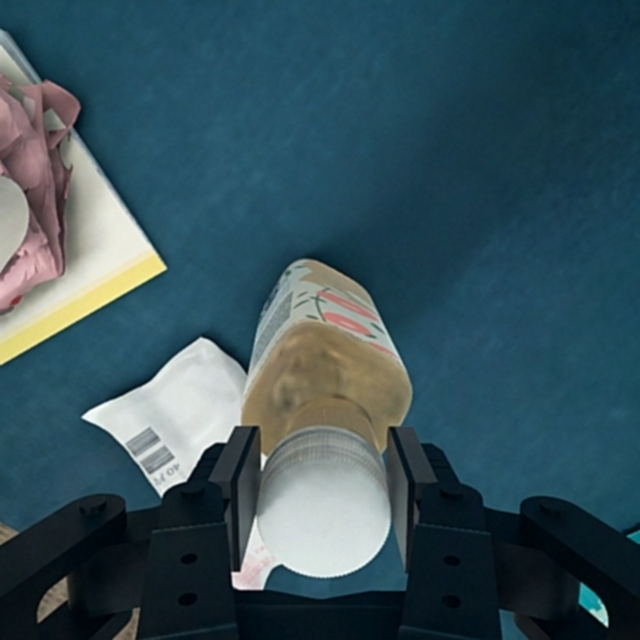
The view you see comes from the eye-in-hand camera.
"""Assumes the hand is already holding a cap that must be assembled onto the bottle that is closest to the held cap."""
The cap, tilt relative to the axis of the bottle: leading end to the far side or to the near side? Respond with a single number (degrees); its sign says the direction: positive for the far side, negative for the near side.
6

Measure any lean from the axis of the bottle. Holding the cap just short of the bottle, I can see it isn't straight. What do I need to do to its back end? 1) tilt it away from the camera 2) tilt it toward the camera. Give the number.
1

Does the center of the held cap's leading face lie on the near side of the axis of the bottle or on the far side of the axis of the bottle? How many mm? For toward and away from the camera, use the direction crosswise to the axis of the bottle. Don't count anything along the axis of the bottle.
2.7 mm to the near side

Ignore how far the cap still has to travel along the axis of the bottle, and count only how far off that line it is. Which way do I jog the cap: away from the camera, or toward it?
away

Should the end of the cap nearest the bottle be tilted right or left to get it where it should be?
left
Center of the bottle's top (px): [333, 472]
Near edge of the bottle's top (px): [329, 427]
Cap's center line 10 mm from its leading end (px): [323, 502]
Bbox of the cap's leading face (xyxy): [260, 424, 387, 540]
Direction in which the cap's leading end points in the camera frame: [0.01, -0.20, 0.98]
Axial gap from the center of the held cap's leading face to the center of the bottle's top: 9.3 mm
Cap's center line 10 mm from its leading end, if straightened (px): [325, 505]
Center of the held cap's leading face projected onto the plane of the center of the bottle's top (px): [322, 466]
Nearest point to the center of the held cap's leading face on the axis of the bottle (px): [335, 490]
